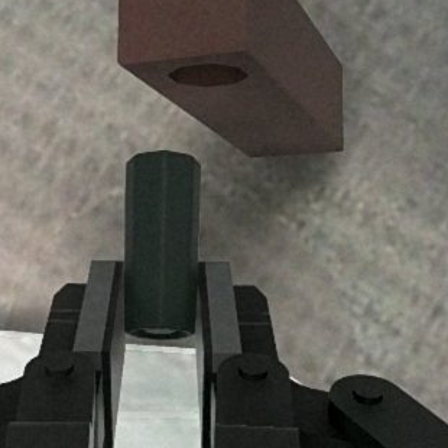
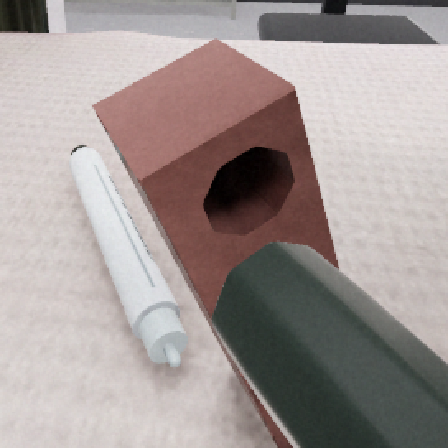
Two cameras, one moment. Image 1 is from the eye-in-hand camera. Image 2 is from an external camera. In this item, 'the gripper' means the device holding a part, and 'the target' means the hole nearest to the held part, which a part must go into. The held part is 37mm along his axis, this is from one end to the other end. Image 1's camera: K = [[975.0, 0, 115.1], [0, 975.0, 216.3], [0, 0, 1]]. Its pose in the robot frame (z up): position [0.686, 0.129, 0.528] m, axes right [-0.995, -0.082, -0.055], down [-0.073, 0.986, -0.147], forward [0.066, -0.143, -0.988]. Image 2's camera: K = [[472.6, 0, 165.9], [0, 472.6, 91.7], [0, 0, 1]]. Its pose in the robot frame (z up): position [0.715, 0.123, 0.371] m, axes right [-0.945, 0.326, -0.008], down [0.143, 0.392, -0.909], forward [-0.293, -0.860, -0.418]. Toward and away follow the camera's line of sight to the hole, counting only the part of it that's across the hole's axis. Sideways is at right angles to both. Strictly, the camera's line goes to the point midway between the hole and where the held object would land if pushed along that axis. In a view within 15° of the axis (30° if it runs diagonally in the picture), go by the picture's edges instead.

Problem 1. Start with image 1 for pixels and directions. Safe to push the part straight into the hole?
Not yet. Swing the part's back end 9 degrees away from the viewer, pivoting on its leading end. Shift the part 9.3 mm to the right. Then push it straight in.
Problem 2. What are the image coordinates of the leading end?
(163,163)
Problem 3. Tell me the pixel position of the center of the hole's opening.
(207,75)
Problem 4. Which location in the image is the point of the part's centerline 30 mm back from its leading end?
(160,302)
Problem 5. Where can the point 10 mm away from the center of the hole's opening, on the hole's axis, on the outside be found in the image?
(207,121)
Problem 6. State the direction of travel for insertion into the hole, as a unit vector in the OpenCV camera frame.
[0.02, -0.99, 0.15]
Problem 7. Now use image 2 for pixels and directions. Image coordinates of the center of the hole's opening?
(250,192)
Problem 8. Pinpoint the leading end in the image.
(269,298)
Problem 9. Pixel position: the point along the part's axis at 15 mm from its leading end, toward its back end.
(361,400)
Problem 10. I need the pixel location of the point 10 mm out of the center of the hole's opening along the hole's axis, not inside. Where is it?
(287,231)
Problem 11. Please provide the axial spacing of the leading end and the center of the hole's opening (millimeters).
19.3 mm
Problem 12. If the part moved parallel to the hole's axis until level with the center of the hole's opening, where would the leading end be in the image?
(198,205)
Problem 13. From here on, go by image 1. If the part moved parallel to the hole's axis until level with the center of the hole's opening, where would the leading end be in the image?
(164,75)
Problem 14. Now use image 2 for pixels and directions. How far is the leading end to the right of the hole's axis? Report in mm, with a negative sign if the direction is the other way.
-7.6
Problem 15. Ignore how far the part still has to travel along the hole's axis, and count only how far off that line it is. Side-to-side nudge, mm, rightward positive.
7.6 mm
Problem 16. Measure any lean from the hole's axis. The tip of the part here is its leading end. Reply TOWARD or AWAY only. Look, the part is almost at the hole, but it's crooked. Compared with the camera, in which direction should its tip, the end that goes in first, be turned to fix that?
TOWARD
